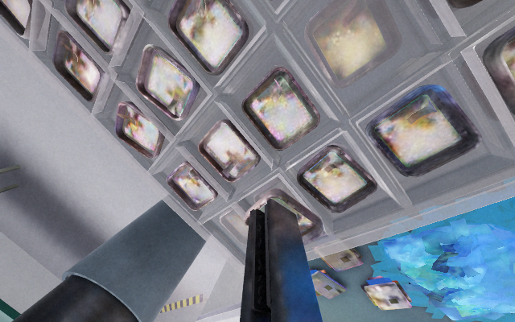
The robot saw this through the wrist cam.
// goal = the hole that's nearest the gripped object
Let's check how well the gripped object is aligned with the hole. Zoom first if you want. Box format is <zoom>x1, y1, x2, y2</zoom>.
<zoom>160, 40, 390, 270</zoom>
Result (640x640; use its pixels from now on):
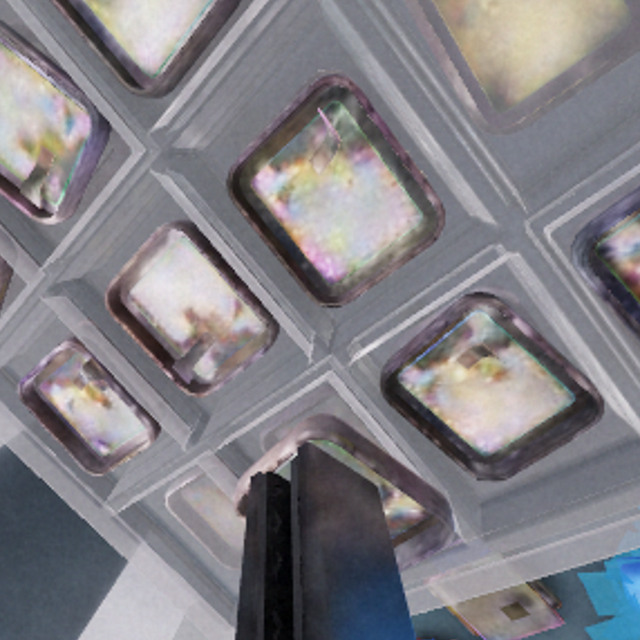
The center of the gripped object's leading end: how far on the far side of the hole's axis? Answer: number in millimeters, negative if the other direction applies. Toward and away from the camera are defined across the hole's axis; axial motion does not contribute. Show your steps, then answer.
Leading end at [340, 492], hole at [331, 498]
Gap along the axis ≈ 14.0 mm
Pushed straight in, it lands at [347, 459]
Its miss has a component of 41.9 px nearer to the camera
Scale that way ≈ 2.65 px/mm
Offset = 41.9 / 2.65 = 15.8 mm
Answer: -15.8
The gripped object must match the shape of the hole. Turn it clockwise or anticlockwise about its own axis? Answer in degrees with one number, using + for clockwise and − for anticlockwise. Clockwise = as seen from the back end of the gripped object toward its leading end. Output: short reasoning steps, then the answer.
Across its leading end, its midline runs from [272, 444] to [405, 538]
Matched to the hole, that would run from [283, 436] to [393, 544]
So it's rolled about 11° anticlockwise
Answer: +11
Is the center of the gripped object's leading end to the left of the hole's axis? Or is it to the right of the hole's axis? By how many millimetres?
2.3 mm right
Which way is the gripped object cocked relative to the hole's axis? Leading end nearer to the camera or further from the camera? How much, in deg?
5° nearer
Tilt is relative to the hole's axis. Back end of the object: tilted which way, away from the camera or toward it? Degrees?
Away from the camera, 5°
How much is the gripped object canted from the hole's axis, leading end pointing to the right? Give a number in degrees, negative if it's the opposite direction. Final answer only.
-5
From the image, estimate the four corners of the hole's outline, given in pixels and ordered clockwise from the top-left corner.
[207, 455], [327, 378], [468, 546], [334, 594]
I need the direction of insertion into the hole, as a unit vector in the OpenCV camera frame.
[0.26, -0.39, 0.88]
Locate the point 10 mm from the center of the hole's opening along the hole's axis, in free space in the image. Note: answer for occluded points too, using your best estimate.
[326, 523]
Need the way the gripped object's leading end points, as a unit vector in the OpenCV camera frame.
[0.19, -0.48, 0.86]
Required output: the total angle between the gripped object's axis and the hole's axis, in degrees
7
